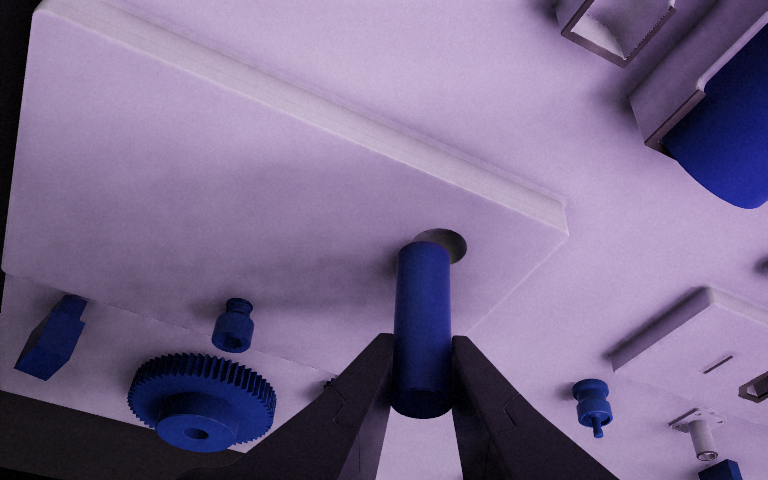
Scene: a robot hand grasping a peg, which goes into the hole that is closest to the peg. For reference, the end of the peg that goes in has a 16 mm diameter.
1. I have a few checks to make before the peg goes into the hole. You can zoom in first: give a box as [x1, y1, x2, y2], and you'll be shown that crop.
[280, 170, 580, 470]
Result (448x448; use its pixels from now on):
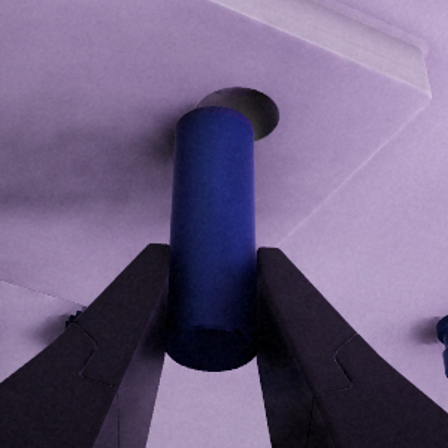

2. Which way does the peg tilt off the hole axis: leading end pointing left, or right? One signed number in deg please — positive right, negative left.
0.4

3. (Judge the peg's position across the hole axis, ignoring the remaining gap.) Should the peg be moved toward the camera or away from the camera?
toward the camera

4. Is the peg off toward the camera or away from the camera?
away from the camera

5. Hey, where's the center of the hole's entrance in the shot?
[236, 117]

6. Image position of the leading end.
[214, 130]

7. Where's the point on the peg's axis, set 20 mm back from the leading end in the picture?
[212, 210]

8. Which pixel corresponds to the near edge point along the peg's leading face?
[214, 104]

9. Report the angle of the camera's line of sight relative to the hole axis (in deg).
47.3

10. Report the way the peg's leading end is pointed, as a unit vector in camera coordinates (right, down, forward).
[0.06, -0.74, 0.67]

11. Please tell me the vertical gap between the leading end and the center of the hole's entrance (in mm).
1.0

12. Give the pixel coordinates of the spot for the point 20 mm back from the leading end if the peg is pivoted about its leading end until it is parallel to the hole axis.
[213, 209]

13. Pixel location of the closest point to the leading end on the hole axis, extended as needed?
[236, 120]

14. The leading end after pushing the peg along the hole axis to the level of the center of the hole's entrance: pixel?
[214, 126]
